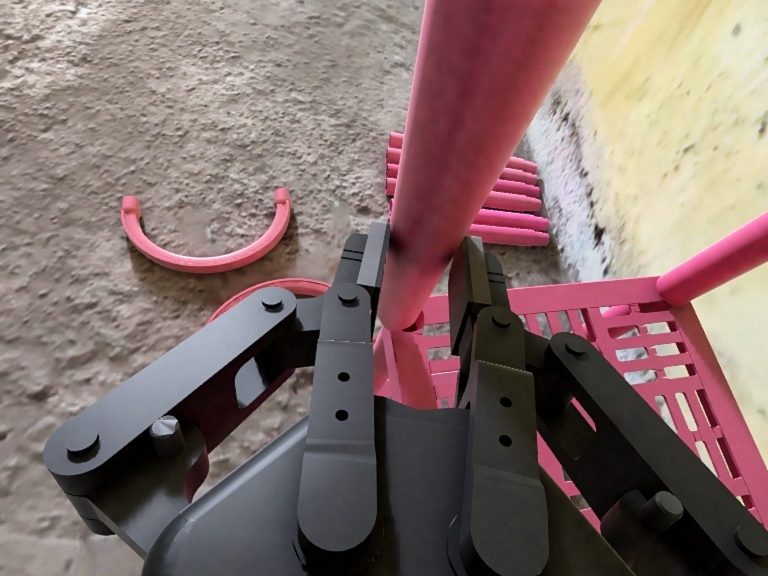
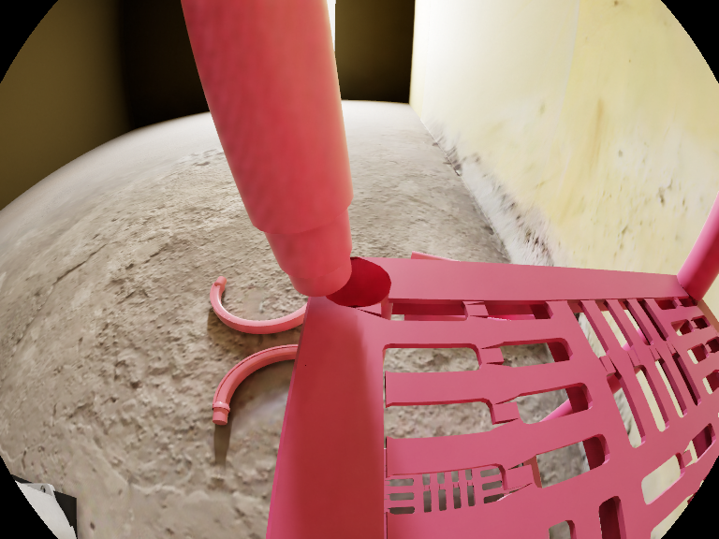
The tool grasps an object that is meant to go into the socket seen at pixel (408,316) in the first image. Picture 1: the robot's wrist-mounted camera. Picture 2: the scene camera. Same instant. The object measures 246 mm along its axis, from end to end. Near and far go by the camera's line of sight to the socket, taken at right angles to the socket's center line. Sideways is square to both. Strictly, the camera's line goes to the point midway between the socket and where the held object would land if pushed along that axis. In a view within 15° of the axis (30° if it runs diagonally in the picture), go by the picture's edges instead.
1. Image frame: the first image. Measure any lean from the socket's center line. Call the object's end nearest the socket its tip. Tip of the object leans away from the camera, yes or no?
Yes
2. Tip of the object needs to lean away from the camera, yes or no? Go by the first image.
No
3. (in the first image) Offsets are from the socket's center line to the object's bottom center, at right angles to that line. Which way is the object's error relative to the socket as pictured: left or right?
Left
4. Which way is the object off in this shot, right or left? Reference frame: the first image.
It's off to the left.
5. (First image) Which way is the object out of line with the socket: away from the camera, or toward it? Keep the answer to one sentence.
It is out of line toward the camera.
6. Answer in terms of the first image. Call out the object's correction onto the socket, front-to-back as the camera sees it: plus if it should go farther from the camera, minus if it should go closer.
+6.9 mm
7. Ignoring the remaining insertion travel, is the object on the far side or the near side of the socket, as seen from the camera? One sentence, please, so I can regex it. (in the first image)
It is on the near side.
